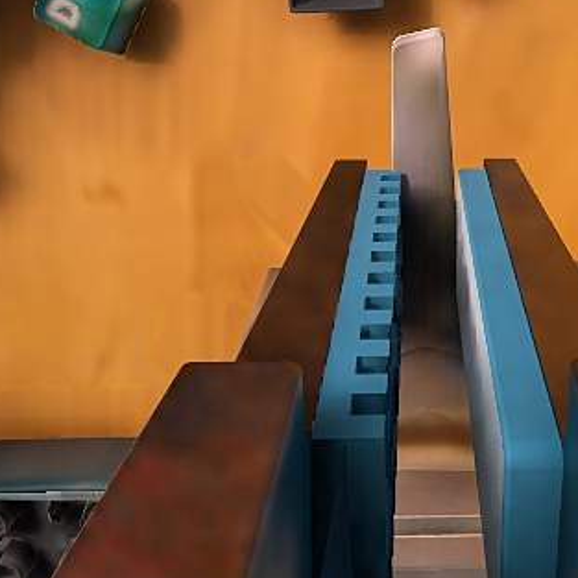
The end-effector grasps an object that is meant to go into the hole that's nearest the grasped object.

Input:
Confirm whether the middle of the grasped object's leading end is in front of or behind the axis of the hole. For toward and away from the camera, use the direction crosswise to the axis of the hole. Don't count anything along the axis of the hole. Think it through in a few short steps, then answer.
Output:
Leading end at (432, 468), hole at (432, 526)
Gap along the axis ≈ 12.4 mm
Pushed straight in, it lands at (434, 534)
Its miss has a component of 8.8 px toward the viewer
Scale that way ≈ 5.76 px/mm
Offset = 8.8 / 5.76 = 1.5 mm
So: In front
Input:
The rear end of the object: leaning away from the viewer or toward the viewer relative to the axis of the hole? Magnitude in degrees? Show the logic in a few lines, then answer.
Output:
Leading end at (432, 468)
50 mm back along its center line: (426, 121)
If it were straight, that would be at (420, 118)
The difference has a component of 3.6 px toward the viewer
At about 3.06 px/mm, that's 3.6 / 3.06 = 1.2 mm
Its rear end leans asin(1.2 / 50) = 1° that way, so its leading end points away from the viewer
So: 1 degree toward
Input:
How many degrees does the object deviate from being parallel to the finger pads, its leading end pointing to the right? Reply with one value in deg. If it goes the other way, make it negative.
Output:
+1
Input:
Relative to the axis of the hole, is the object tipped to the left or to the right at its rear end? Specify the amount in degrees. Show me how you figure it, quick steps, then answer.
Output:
Leading end at (432, 468)
50 mm back along its center line: (426, 121)
If it were straight, that would be at (420, 118)
The difference has a component of 5.6 px to the right
At about 9.27 px/mm, that's 5.6 / 9.27 = 0.6 mm
Its rear end leans asin(0.6 / 50) = 1° that way, so its leading end points to the left
So: 1 degree right
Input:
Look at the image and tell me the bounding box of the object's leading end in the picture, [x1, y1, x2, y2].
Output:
[352, 460, 512, 476]
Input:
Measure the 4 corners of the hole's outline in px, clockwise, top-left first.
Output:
(352, 519), (512, 516), (514, 533), (350, 536)
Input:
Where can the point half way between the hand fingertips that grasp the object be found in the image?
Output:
(425, 231)
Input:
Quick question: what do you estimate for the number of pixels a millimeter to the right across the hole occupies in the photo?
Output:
6.9
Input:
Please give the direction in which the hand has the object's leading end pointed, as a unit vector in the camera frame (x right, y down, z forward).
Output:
[0.01, 0.90, 0.43]
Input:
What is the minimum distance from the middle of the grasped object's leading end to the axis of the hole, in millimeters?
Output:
1.5
